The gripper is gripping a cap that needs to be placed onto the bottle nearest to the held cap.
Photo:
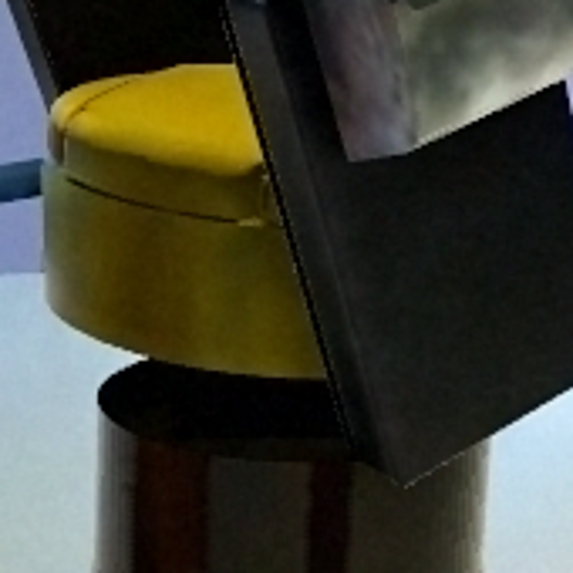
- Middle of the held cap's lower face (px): [290, 296]
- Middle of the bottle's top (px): [300, 395]
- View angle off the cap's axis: 73 degrees
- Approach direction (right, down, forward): [-0.08, 0.97, 0.21]
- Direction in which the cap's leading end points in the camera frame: [-0.12, 0.96, 0.26]
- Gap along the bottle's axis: 7.2 mm
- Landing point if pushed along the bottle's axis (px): [287, 378]

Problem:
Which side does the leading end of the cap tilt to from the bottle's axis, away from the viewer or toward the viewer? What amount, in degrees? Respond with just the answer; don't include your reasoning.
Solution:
3 degrees away

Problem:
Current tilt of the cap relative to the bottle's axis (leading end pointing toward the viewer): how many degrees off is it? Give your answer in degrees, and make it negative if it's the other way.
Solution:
-3

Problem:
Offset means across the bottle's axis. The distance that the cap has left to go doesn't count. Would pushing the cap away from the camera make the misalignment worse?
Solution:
Yes
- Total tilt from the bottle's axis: 3 degrees
